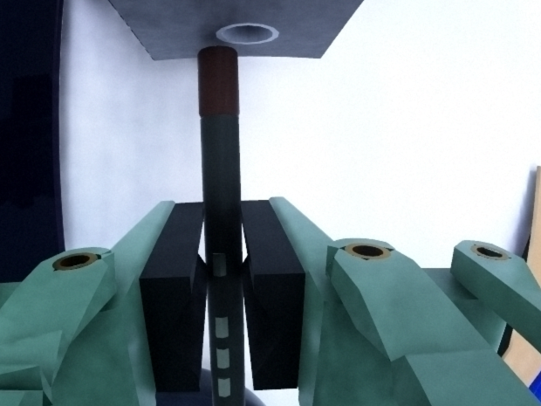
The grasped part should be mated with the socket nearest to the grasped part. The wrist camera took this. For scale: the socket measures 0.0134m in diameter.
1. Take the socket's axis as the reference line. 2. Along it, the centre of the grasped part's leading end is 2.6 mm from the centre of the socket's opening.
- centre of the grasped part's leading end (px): (217, 50)
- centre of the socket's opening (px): (247, 34)
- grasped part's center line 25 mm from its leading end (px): (220, 135)
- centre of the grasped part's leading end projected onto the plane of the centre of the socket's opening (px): (217, 41)
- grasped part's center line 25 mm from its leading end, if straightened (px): (218, 135)

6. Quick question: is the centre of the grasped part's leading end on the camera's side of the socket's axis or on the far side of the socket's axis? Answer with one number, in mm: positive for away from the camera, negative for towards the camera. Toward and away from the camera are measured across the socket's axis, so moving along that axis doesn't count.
6

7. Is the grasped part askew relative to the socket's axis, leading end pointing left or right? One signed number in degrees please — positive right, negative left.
-1

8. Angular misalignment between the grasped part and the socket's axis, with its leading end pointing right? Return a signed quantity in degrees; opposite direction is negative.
-1
